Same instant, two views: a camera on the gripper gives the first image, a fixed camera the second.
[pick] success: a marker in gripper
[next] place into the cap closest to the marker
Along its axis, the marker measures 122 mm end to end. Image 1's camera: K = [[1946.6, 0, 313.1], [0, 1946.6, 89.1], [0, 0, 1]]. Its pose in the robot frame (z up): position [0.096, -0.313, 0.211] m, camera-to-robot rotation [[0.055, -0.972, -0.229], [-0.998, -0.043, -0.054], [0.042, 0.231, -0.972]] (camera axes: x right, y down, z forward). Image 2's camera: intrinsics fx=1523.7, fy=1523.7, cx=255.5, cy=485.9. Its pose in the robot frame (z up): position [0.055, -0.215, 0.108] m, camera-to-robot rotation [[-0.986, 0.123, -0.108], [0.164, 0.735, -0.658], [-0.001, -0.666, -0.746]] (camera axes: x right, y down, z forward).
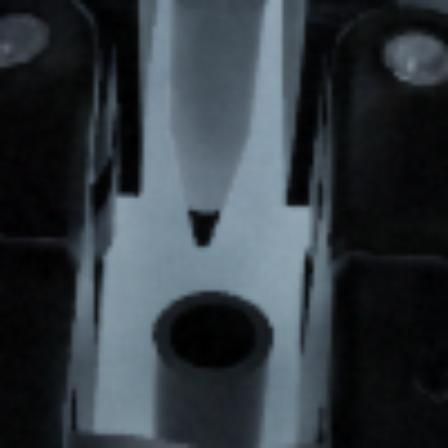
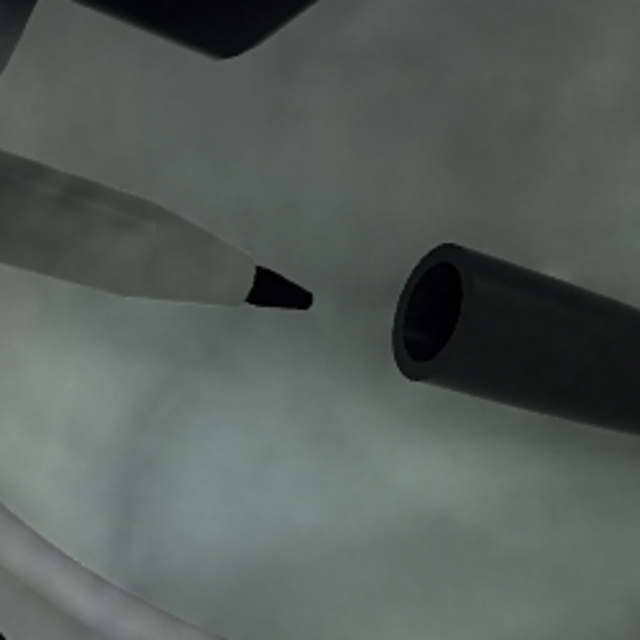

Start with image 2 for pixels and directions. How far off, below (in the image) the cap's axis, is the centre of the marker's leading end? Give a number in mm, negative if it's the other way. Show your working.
Leading end at [313, 302], cap at [431, 312]
Gap along the axis ≈ 12.0 mm
Pushed straight in, it lands at [426, 336]
Its miss has a component of 24.6 px down in the image
Scale that way ≈ 11.12 px/mm
Offset = 24.6 / 11.12 = 2.2 mm
Answer: 2.2
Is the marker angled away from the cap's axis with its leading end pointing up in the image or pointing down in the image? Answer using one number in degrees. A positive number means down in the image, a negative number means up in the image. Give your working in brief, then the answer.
Leading end at [313, 302]
20 mm back along its center line: [102, 238]
If it were straight, that would be at [102, 240]
The difference has a component of 2.0 px up in the image
At about 12.37 px/mm, that's 2.0 / 12.37 = 0.2 mm
Its back end leans asin(0.2 / 20) = 1° that way, so its leading end points down in the image
Answer: 1
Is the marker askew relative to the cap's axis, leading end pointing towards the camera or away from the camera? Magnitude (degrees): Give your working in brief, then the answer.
If it were straight, the marker would be seen about 63° from end-on
It's seen about 64° from end-on
Its back end leans 64 - 63 = 1° away from the camera, so its leading end points towards the camera
Answer: towards, 1°
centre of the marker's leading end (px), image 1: [202, 245]
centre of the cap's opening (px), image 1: [213, 335]
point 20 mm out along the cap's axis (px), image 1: [220, 201]
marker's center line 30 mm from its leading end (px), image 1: [216, 19]
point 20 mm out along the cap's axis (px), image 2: [238, 253]
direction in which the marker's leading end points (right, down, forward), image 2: [0.88, 0.21, 0.43]
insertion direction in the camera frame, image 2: [0.87, 0.20, 0.44]
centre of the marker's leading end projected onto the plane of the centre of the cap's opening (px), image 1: [198, 324]
